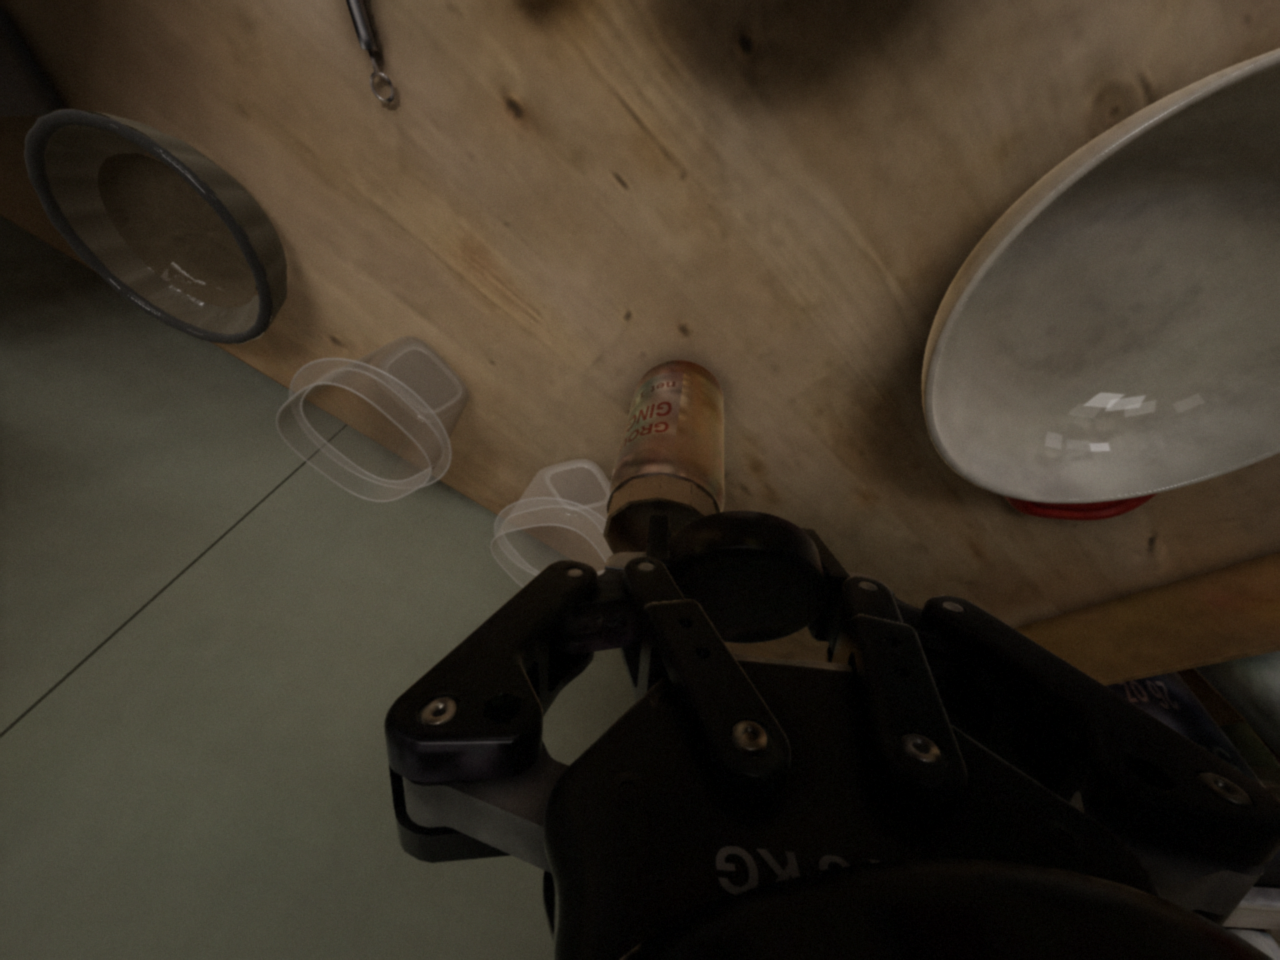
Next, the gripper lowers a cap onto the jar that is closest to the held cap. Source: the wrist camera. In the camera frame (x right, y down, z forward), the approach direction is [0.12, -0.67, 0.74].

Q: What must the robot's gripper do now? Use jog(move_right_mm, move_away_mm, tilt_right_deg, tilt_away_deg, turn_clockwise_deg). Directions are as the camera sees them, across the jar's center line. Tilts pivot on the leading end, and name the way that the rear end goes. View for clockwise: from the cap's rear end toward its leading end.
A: jog(-26.9, 8.7, -1, 1, 0)

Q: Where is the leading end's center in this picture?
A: (739, 562)

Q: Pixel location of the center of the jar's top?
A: (660, 538)

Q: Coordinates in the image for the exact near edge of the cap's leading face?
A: (746, 509)

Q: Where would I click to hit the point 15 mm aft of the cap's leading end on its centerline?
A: (742, 603)

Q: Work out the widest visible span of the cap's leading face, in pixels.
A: 154 px

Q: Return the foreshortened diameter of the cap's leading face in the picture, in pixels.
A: 95 px

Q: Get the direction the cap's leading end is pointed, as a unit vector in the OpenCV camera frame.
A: [0.11, -0.66, 0.75]

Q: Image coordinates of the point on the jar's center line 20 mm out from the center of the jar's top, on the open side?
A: (655, 584)

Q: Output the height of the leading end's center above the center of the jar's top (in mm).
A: 15.9 mm

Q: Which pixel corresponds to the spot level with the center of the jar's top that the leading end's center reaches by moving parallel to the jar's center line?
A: (737, 525)
